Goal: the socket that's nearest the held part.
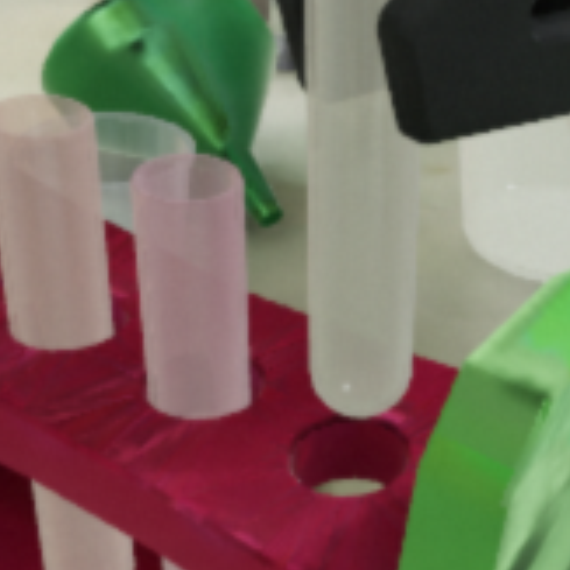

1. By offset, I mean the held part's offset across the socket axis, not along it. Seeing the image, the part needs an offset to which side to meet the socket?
The left
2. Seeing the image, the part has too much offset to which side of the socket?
The right
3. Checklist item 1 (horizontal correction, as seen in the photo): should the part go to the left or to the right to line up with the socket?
Left
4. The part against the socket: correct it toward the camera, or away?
toward the camera
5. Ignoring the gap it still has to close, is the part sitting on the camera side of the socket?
No
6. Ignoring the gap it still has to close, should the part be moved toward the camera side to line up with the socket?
Yes
